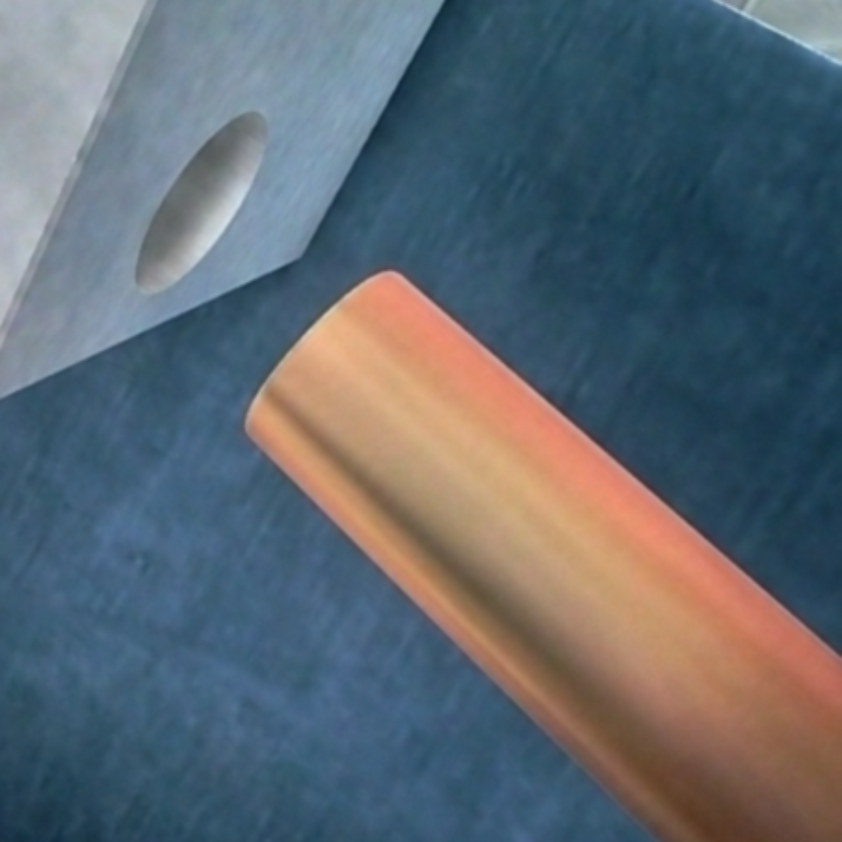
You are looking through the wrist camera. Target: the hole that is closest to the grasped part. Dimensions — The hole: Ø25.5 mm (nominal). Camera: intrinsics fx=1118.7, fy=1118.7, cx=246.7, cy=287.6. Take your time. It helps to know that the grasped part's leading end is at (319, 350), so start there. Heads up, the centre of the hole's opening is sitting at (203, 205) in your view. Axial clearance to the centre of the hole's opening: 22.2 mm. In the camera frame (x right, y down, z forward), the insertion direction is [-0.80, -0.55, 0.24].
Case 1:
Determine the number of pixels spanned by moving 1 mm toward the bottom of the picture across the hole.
8.4

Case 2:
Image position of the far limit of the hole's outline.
(228, 224)

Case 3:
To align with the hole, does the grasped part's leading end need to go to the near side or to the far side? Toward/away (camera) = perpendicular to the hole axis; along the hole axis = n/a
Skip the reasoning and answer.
far side

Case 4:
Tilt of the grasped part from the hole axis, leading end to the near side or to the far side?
far side

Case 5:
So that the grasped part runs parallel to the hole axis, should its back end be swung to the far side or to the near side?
far side

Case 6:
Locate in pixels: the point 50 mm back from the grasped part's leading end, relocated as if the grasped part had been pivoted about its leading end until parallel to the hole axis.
(727, 632)

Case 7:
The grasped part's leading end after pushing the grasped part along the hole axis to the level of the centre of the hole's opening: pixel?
(162, 242)

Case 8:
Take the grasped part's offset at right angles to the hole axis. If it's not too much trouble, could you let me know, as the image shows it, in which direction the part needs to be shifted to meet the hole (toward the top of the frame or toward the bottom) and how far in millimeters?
Toward the top of the frame, 6.4 mm

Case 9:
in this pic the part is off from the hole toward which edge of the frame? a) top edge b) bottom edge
b

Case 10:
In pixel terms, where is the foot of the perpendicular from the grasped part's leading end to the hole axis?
(356, 307)

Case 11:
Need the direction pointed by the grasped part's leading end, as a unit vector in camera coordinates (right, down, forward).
[-0.70, -0.66, 0.28]

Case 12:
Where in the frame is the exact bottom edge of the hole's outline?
(143, 293)

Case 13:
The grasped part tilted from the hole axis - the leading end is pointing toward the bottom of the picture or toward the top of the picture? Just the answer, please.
up

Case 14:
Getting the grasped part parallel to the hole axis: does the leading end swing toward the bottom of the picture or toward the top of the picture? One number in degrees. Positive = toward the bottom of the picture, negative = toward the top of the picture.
+8.2
